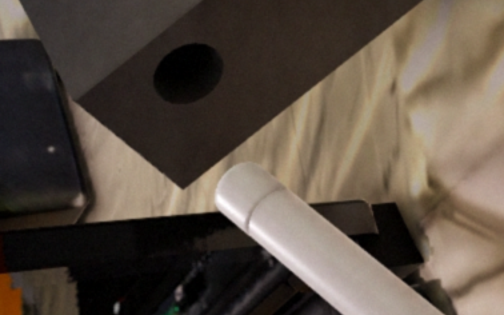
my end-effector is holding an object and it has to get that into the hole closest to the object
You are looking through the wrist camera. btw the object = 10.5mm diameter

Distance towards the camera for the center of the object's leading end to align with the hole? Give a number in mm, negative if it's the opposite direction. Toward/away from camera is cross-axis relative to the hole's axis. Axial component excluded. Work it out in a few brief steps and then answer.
Leading end at [233, 182], hole at [189, 74]
Gap along the axis ≈ 35.6 mm
Pushed straight in, it lands at [159, 65]
Its miss has a component of 22.7 px nearer to the camera
Scale that way ≈ 3.92 px/mm
Offset = 22.7 / 3.92 = 5.8 mm
Final answer: -5.8
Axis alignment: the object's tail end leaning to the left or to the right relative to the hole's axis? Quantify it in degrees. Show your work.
Leading end at [233, 182]
30 mm back along its center line: [353, 282]
If it were straight, that would be at [310, 304]
The difference has a component of 48.4 px to the right
At about 6.24 px/mm, that's 48.4 / 6.24 = 7.8 mm
Its tail end leans asin(7.8 / 30) = 15° that way, so its leading end points to the left
Final answer: 15 deg right
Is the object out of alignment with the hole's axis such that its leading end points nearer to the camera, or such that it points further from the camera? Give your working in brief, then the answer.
If it were straight, the object would be seen about 49° from end-on
It's seen about 57° from end-on
Its tail end leans 57 - 49 = 8° further from the camera, so its leading end points nearer to the camera
Final answer: nearer
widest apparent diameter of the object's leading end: 58 px
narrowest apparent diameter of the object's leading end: 32 px
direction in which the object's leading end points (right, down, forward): [-0.73, -0.56, 0.39]
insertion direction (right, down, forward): [-0.51, -0.67, 0.54]
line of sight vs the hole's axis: 42 deg
